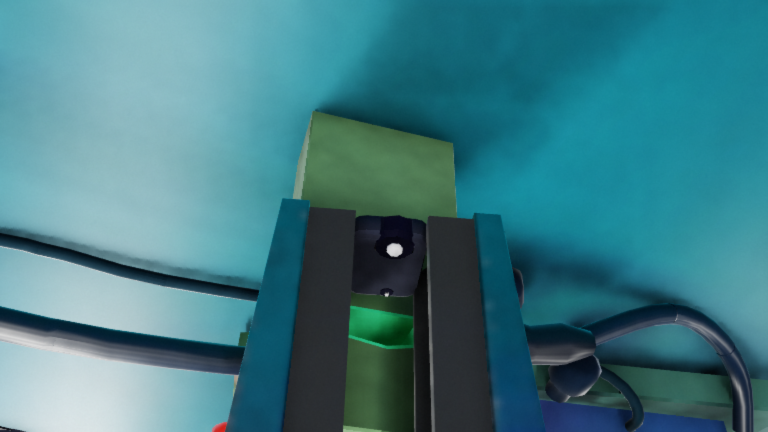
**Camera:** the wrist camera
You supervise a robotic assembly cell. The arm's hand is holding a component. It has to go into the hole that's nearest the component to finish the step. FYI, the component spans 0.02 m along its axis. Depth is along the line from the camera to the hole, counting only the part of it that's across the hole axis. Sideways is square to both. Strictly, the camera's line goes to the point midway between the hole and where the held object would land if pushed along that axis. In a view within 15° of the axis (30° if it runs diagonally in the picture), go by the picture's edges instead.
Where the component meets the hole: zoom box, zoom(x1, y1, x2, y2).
zoom(270, 200, 460, 390)
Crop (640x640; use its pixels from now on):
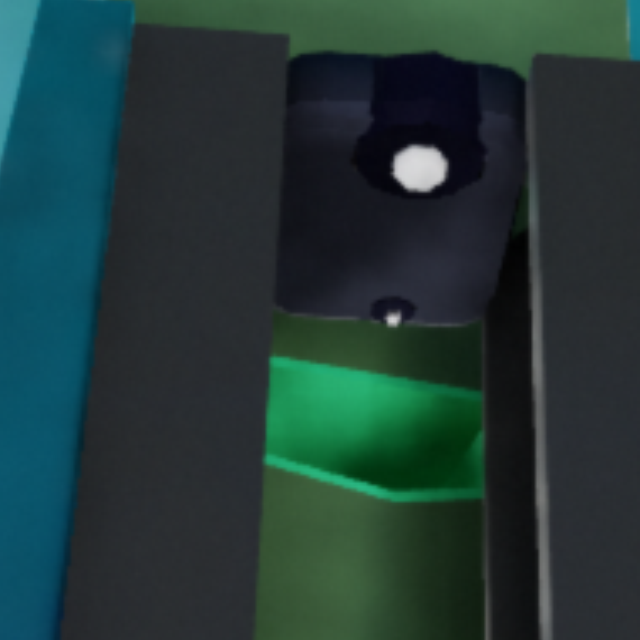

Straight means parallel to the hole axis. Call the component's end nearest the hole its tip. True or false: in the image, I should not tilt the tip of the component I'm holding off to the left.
False

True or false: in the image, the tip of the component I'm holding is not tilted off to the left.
True

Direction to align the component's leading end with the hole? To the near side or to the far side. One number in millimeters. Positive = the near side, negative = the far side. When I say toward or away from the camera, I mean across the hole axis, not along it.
4.0

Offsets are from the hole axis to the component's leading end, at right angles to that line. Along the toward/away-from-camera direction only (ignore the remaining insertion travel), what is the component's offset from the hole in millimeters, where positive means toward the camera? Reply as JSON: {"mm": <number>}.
{"mm": -4.0}
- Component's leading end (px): [372, 299]
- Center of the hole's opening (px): [373, 434]
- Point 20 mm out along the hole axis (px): [488, 244]
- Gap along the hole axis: 5.4 mm
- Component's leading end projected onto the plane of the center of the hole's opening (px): [345, 348]
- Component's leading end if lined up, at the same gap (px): [401, 387]
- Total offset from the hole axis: 5.5 mm
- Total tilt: 11 degrees
